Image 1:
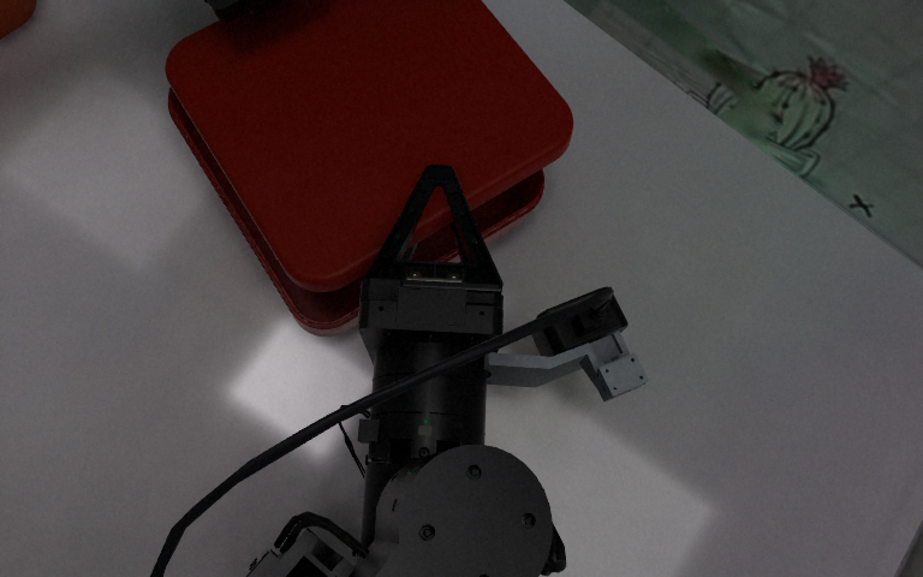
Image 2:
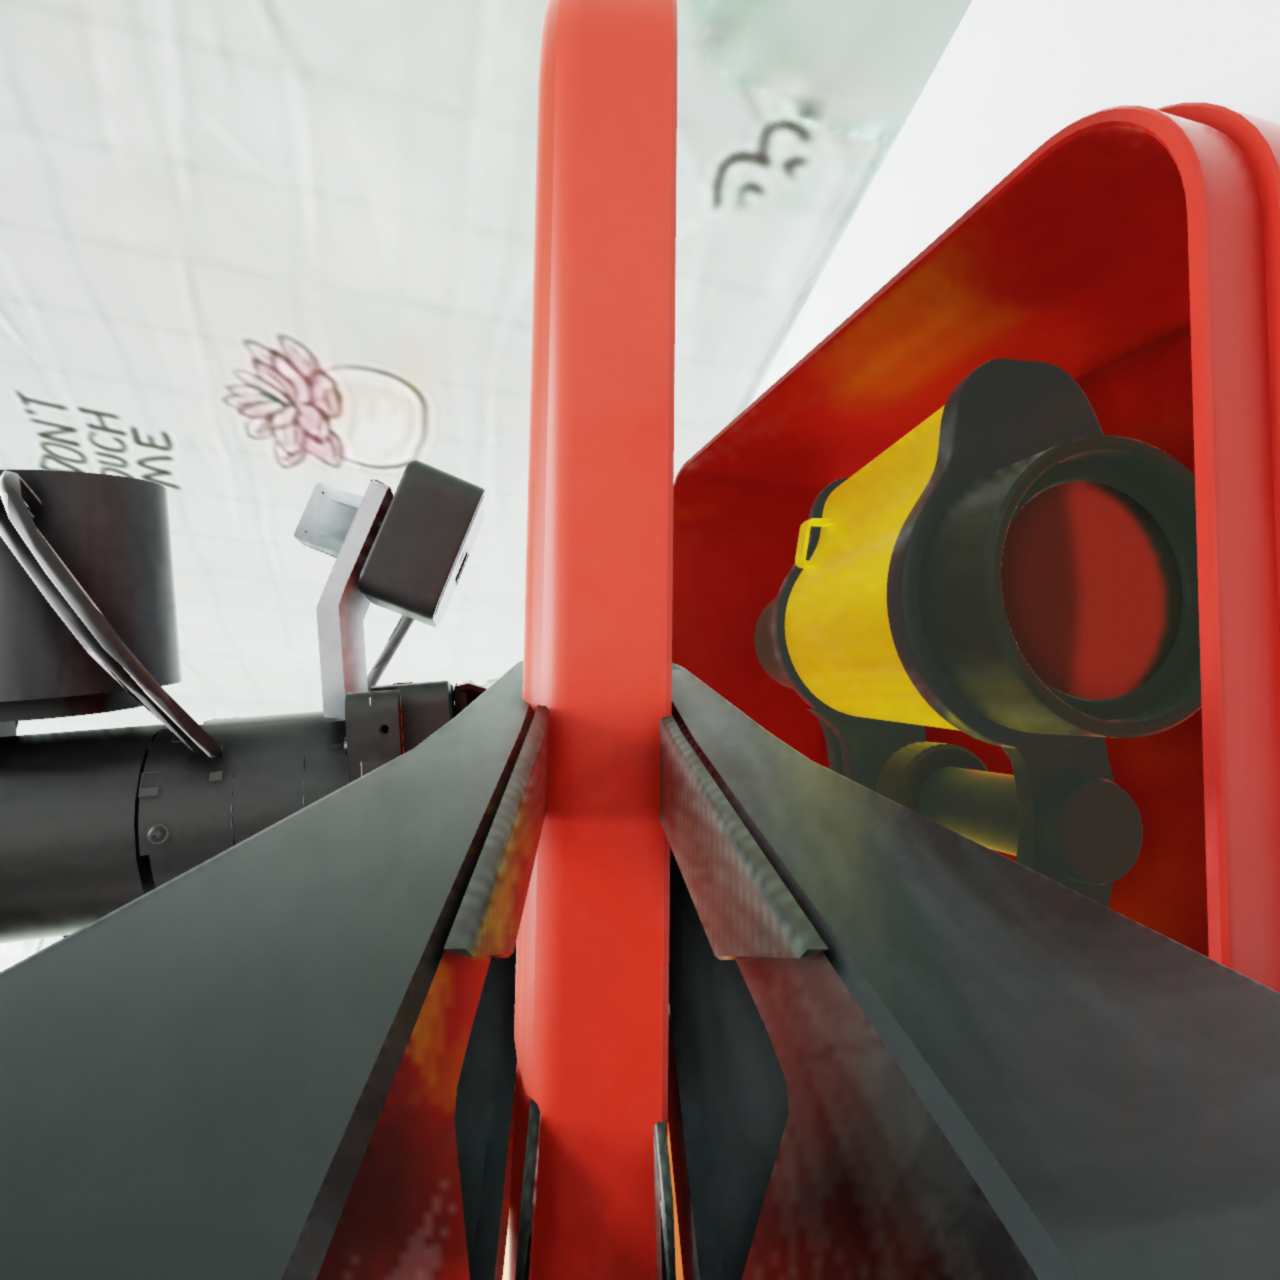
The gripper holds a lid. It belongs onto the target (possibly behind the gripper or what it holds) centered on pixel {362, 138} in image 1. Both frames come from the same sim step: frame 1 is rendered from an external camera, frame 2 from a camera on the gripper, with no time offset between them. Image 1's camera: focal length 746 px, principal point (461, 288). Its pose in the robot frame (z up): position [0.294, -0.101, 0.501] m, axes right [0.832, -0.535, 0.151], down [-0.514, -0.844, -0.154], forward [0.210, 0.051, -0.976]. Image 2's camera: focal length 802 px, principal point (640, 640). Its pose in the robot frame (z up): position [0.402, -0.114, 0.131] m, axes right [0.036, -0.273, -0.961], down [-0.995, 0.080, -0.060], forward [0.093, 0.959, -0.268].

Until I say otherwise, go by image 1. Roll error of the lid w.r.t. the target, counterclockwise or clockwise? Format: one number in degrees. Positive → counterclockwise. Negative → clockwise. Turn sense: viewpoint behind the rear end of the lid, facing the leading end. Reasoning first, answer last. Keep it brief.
Across its leading end, its midline runs from (228, 179) to (497, 31)
Matched to the target, that would run from (228, 180) to (497, 31)
So it's rolled about 0°
Final answer: 0
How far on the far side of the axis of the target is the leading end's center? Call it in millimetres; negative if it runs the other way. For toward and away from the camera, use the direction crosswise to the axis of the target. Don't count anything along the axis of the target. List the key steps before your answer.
Image 1: leading end at (368, 102), target at (362, 138)
Image 2: leading end at (642, 748), target at (785, 798)
Let g be the gap along the axis, d the offset away from image 1's camera, and s the offset to the right in image 1
s ≈ 2.1 mm
In image 1 it looks 20.8 mm out along the axis: 0.34 g + 0.94 d - 0.01 s = 20.8
In image 2 it looks 27.9 mm out along the axis: 0.9 g + 0.33 d - 0.29 s = 27.9
Solving: g = 27.2 mm, d = 12.3 mm
Final answer: +12.3
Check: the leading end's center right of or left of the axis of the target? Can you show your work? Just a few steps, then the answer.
Leading end at (368, 102), target at (362, 138)
Gap along the axis ≈ 27.2 mm
Pushed straight on, it lands at (366, 120)
Its miss has a component of 3.4 px right
Scale that way ≈ 1.64 px/mm
Offset = 3.4 / 1.64 = 2.1 mm
Final answer: Right
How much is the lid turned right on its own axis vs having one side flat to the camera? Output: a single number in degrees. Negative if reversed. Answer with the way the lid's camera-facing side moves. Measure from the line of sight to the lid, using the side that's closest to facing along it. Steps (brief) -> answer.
Across its leading end, its midline runs from (228, 179) to (497, 31)
Square to the camera, that would run from (211, 133) to (520, 73)
So it's rolled about 21° right
Final answer: +21
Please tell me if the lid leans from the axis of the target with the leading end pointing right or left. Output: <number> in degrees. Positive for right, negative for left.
+9
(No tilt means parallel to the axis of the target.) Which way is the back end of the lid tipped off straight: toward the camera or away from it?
The back end is tipped away from the camera.
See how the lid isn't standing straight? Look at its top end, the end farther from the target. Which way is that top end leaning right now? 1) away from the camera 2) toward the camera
1
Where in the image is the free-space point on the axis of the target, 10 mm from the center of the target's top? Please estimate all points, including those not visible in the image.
(362, 132)
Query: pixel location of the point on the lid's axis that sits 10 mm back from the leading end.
(365, 92)
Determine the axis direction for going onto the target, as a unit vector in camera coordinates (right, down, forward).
[-0.15, 0.15, 0.98]
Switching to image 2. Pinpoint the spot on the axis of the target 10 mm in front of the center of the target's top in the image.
(738, 798)
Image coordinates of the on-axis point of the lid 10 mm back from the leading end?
(592, 748)
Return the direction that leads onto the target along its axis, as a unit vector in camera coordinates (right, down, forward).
[0.96, 0.06, 0.27]
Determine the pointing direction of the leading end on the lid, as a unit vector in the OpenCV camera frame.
[1.00, 0.01, 0.02]
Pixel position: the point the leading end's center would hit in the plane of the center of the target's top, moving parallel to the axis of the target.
(767, 751)
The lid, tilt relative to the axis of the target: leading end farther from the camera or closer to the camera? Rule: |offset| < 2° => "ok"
Closer
